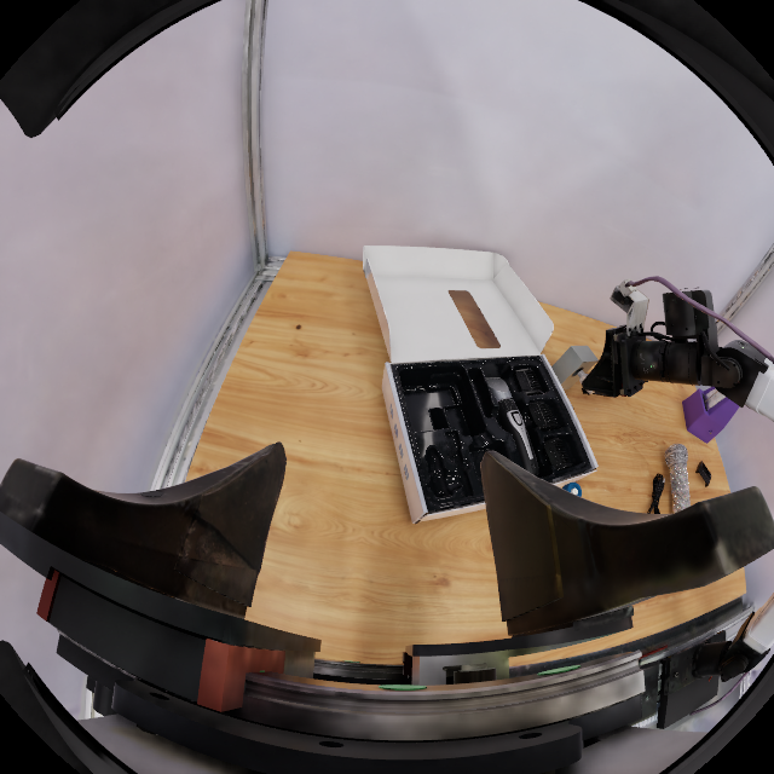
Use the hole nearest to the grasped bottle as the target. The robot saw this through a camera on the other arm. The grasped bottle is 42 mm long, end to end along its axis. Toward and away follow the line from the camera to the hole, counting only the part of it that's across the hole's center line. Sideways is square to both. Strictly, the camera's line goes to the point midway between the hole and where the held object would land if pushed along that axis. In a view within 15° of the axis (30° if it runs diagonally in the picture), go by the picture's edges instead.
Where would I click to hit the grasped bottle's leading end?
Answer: (579, 372)

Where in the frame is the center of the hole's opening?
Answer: (577, 372)

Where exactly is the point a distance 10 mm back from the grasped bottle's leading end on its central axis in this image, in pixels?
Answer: (583, 376)

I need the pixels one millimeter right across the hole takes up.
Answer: 0.6

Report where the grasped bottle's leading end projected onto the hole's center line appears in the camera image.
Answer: (578, 373)

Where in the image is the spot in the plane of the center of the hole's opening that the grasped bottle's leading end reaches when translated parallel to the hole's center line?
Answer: (578, 371)
